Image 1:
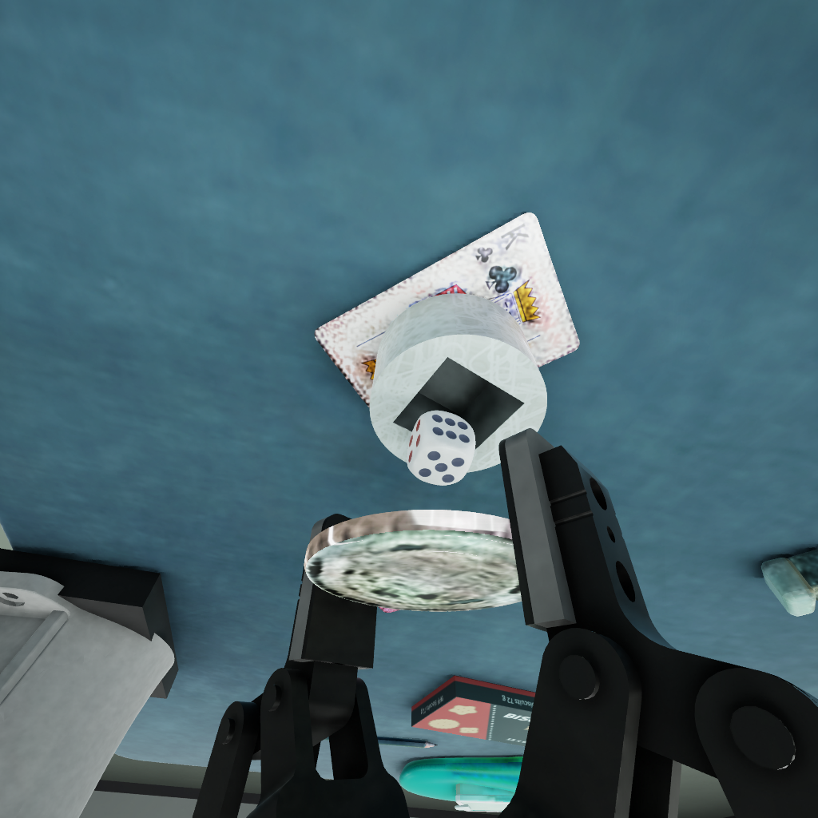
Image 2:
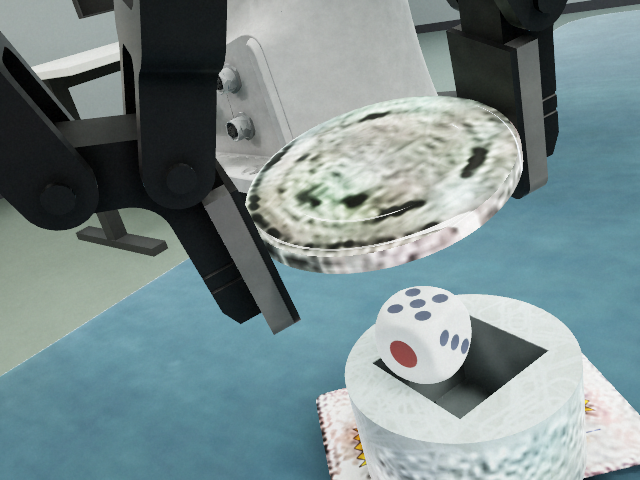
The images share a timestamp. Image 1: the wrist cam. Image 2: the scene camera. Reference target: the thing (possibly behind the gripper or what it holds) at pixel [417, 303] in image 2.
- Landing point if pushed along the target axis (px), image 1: (429, 467)
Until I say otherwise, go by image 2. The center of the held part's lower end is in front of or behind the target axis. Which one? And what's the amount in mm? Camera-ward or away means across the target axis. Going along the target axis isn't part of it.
1.3 mm behind
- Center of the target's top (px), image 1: (440, 467)
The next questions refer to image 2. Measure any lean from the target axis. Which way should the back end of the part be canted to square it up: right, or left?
It should be canted right.
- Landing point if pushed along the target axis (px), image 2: (403, 302)
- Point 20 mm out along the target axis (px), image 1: (443, 522)
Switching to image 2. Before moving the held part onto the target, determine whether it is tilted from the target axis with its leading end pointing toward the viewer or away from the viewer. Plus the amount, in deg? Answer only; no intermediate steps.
12 degrees away
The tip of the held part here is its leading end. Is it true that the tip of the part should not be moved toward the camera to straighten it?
No
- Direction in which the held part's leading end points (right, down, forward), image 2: [0.30, 0.76, 0.58]
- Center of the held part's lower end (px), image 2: (378, 178)
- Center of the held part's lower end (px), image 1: (431, 564)
